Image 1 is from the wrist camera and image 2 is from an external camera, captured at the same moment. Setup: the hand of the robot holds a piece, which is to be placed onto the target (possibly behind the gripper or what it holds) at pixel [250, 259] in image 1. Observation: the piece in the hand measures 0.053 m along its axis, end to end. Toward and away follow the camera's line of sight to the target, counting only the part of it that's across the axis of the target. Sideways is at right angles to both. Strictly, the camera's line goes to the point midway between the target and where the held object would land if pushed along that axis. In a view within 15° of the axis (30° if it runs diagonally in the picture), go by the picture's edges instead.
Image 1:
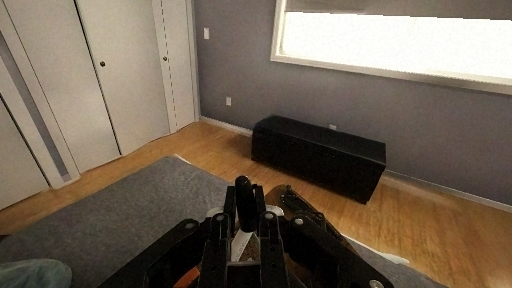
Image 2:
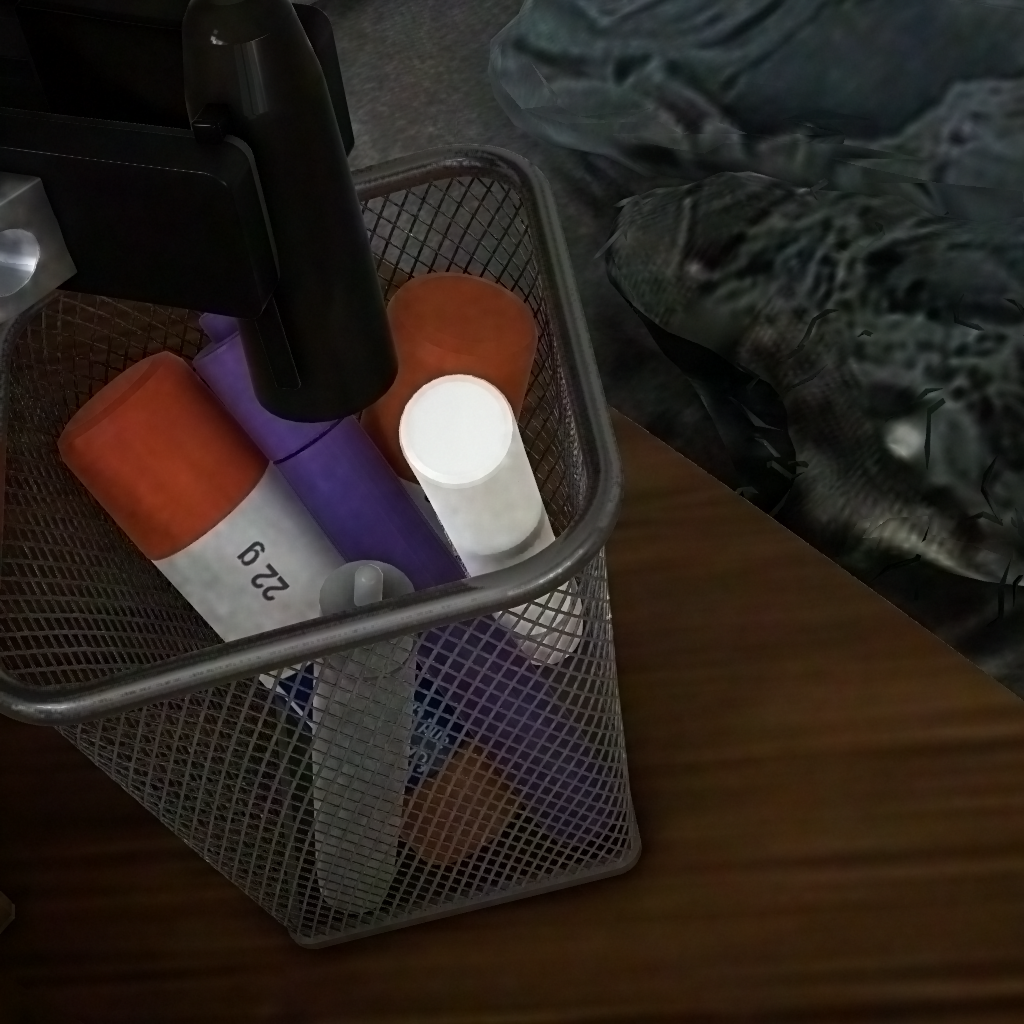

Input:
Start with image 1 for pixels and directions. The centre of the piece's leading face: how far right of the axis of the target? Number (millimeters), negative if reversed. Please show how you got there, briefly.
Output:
Lower end at (249, 224), target at (250, 259)
Gap along the axis ≈ 40.1 mm
Pushed straight on, it lands at (249, 251)
Its miss has a component of 1.2 px left
Scale that way ≈ 0.99 px/mm
Offset = 1.2 / 0.99 = 1.2 mm
Answer: -1.2

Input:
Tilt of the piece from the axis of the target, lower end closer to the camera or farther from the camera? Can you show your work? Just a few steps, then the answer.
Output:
If it were straight, the piece would be seen about 40° from end-on
It's seen about 45° from end-on
Its tail end leans 45 - 40 = 5° farther from the camera, so its lower end points closer to the camera
Answer: Closer

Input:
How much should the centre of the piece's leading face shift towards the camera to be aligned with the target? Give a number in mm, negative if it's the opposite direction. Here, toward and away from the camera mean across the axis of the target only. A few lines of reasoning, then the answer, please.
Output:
Image 1: lower end at (249, 224), target at (250, 259)
Image 2: lower end at (326, 376), target at (365, 571)
Let g be the gap along the axis, d the offset away from image 1's camera, and s the offset to the right in image 1
s ≈ -1.2 mm
In image 1 it looks 27.7 mm out along the axis: 0.52 g + 0.85 d = 27.7
In image 2 it looks 24.2 mm out along the axis: 0.69 g - 0.5 d - 0.53 s = 24.2
Solving: g = 40.0 mm, d = 8.1 mm
Answer: +8.1

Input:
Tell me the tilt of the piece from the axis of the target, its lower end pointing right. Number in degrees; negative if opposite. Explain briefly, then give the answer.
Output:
Lower end at (249, 224)
50 mm back along its center line: (242, 179)
If it were straight, that would be at (250, 182)
The difference has a component of 8.2 px left
At about 1.22 px/mm, that's 8.2 / 1.22 = 6.7 mm
Its tail end leans asin(6.7 / 50) = 8° that way, so its lower end points right
Answer: +8
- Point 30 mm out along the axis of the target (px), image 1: (250, 239)
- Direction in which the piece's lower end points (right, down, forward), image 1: [0.11, 0.91, 0.40]
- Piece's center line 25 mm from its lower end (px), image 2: (284, 209)
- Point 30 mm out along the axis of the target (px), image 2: (295, 431)
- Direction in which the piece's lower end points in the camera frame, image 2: [0.13, 0.72, 0.68]
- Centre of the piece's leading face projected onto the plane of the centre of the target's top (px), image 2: (416, 571)
